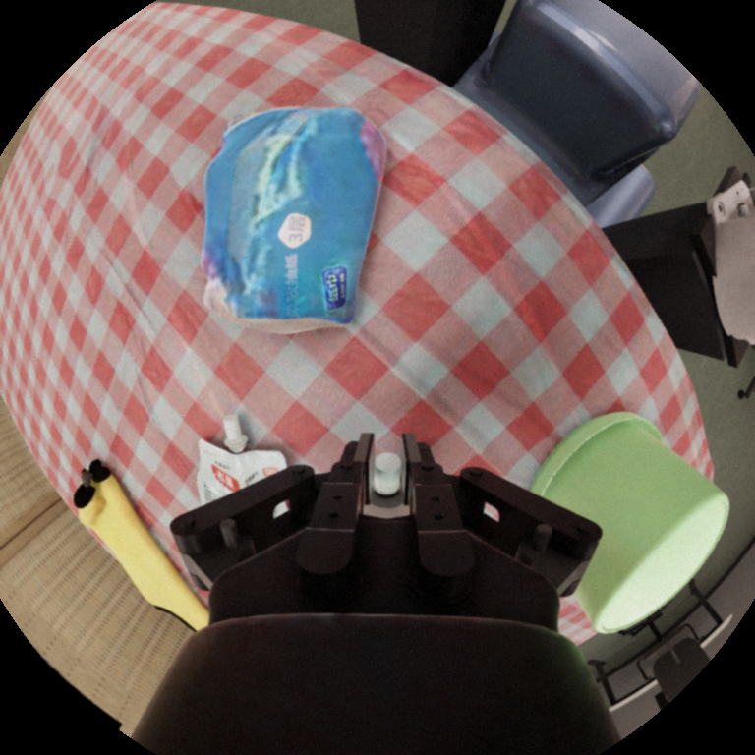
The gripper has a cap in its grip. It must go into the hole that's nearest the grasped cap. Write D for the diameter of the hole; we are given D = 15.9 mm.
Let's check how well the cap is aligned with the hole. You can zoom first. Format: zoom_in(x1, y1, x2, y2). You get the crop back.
zoom_in(320, 430, 420, 530)
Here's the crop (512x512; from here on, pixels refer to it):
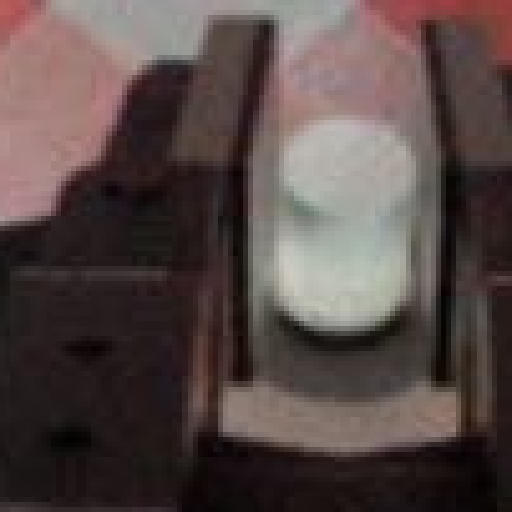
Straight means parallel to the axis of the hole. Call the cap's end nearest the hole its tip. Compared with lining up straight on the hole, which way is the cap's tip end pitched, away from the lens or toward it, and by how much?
Toward the lens, 7°
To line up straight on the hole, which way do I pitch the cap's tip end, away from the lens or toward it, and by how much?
Away from the lens, 7°
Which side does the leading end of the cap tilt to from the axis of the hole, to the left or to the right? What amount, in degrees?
2 degrees left
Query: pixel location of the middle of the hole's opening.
x=342, y=288
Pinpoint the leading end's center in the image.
x=339, y=279
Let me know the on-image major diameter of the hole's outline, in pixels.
149
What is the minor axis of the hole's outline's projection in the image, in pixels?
125
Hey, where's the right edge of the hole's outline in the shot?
x=416, y=289
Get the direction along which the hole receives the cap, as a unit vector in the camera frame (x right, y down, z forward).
[0.01, 0.78, 0.63]
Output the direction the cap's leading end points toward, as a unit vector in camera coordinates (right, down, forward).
[-0.03, 0.84, 0.54]
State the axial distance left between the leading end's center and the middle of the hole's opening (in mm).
1.0
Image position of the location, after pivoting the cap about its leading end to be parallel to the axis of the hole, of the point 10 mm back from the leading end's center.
x=340, y=230
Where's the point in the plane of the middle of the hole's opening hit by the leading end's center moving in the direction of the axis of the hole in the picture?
x=339, y=283
